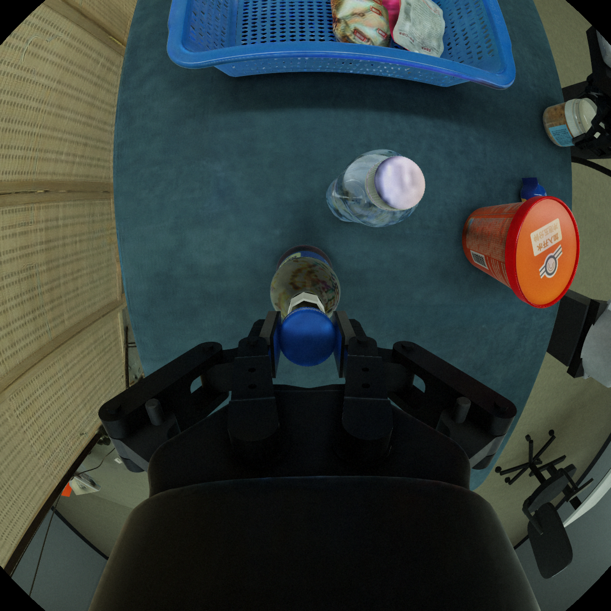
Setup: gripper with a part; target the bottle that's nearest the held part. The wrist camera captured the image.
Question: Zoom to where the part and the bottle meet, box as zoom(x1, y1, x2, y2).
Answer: zoom(260, 280, 360, 380)
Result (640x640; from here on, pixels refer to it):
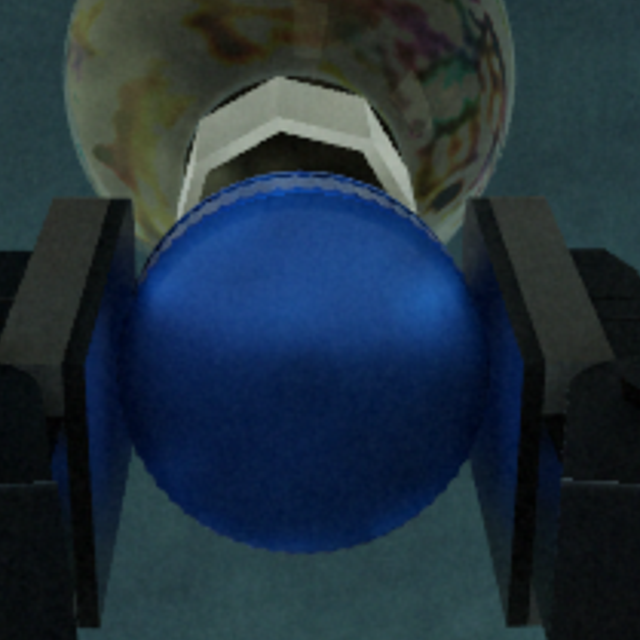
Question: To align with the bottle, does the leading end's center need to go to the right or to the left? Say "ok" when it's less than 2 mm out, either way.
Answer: ok
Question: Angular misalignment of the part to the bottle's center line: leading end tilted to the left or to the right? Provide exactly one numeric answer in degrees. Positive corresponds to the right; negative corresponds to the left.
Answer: -0.9
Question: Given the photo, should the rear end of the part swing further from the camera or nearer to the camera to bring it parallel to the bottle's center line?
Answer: Further
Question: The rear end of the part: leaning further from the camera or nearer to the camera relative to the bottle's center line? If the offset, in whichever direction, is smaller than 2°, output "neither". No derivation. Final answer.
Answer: Nearer
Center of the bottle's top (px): [294, 234]
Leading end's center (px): [299, 344]
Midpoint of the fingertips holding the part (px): [299, 327]
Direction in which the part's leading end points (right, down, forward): [-0.02, -0.04, 1.00]
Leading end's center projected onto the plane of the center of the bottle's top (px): [295, 232]
